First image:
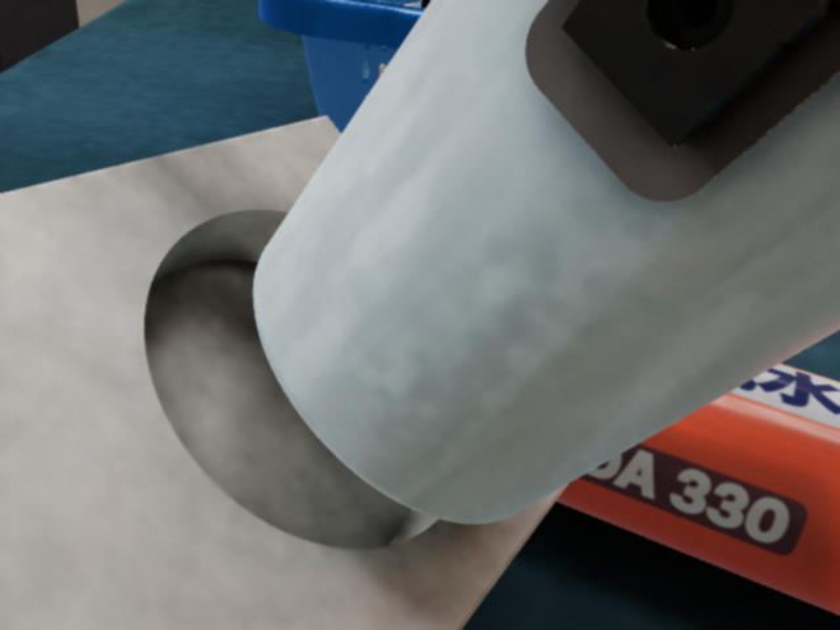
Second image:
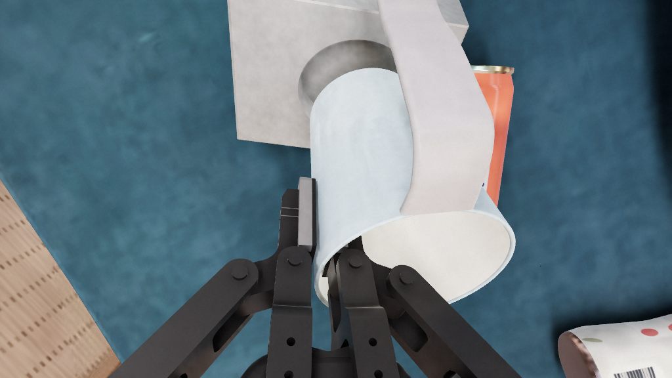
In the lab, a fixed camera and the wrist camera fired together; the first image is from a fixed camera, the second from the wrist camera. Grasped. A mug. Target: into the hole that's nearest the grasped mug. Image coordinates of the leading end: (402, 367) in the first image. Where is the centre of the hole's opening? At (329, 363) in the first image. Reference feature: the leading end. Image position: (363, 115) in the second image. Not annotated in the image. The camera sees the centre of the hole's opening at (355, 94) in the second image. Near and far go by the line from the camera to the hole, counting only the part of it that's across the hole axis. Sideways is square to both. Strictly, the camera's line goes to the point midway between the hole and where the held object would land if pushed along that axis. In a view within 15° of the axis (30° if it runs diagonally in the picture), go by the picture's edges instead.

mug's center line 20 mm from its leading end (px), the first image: (477, 296)
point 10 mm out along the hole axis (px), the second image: (355, 105)
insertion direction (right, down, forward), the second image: [0.03, -0.77, 0.64]
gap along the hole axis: 7.6 mm
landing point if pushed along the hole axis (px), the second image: (363, 107)
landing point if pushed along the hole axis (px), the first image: (377, 386)

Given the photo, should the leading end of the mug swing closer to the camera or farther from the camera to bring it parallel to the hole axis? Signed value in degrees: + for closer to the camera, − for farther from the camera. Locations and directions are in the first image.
-10

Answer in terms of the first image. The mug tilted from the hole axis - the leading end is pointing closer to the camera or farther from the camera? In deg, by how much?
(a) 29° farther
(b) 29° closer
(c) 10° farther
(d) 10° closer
d

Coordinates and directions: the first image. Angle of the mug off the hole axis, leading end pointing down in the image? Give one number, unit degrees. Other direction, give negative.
+3

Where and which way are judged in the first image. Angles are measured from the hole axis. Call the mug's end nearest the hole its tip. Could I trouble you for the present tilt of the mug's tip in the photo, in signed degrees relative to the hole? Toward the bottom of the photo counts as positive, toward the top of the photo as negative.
+3°

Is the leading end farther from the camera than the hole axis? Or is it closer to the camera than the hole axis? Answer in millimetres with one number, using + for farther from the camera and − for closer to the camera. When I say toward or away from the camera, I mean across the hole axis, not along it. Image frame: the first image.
+5.6

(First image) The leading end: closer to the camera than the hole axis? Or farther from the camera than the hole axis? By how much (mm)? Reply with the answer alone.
5.6 mm farther
